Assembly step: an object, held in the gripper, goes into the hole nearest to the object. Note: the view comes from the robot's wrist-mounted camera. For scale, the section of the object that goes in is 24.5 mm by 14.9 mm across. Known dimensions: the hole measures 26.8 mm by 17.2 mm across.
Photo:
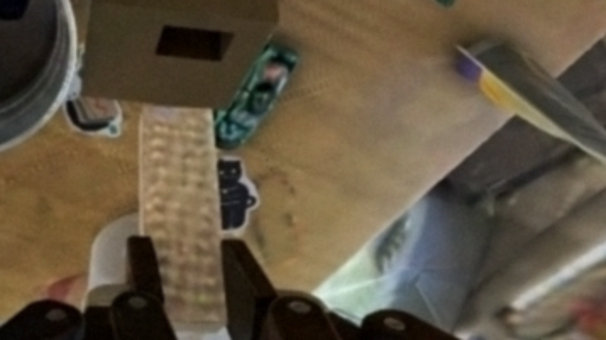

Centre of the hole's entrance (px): (193, 44)
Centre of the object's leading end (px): (174, 118)
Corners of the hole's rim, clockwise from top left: (163, 25), (235, 33), (221, 61), (154, 54)
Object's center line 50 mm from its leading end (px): (180, 249)
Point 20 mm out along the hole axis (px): (194, 87)
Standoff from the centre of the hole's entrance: 32.8 mm
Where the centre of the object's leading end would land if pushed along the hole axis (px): (174, 46)
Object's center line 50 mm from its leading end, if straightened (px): (173, 250)
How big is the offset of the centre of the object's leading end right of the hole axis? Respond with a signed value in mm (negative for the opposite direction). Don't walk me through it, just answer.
-7.1
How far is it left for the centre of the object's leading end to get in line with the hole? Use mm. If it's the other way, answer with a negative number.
-7.1
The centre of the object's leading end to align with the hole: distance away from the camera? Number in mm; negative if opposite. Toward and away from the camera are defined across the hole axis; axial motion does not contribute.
-0.5
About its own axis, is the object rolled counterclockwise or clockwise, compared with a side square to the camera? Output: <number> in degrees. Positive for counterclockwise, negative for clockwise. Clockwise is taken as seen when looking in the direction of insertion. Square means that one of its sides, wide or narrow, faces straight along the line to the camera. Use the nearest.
-9.3
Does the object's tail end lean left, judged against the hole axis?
No
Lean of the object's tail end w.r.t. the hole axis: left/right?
Right
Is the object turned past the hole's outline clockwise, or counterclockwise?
counterclockwise
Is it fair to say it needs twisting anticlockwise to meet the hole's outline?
No
